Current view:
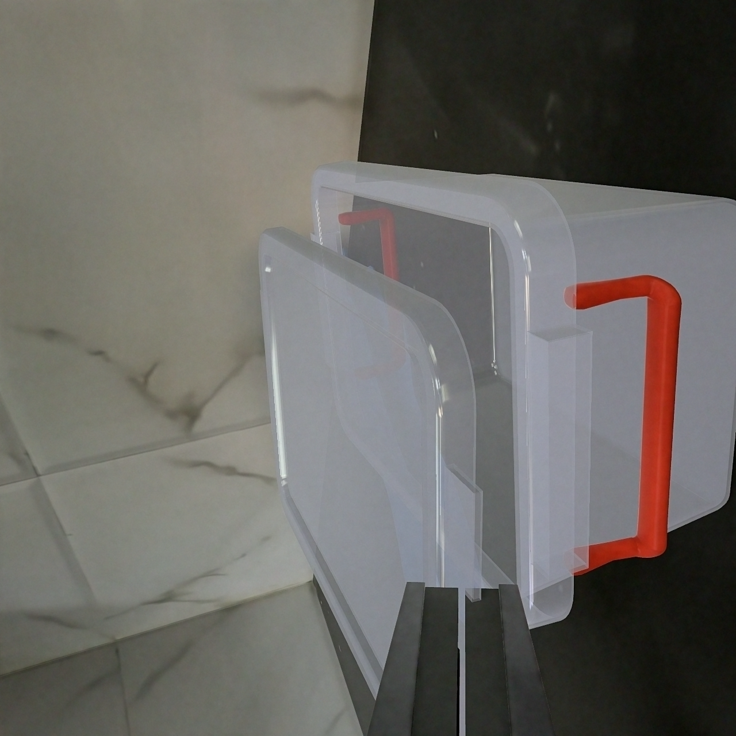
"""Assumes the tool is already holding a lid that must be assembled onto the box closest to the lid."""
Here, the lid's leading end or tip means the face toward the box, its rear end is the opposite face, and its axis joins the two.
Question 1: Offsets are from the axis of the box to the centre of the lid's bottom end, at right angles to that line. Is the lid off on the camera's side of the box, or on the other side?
the camera's side
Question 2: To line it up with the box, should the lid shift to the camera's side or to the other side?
the other side
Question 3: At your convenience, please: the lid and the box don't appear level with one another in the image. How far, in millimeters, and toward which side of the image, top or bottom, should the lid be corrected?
Toward the top, 29.9 mm
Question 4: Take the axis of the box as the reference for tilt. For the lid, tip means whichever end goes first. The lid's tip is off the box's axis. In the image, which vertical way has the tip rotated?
Down
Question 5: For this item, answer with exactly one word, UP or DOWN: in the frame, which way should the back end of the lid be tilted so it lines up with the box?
DOWN
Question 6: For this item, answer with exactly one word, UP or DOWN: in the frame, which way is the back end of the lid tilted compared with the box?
UP
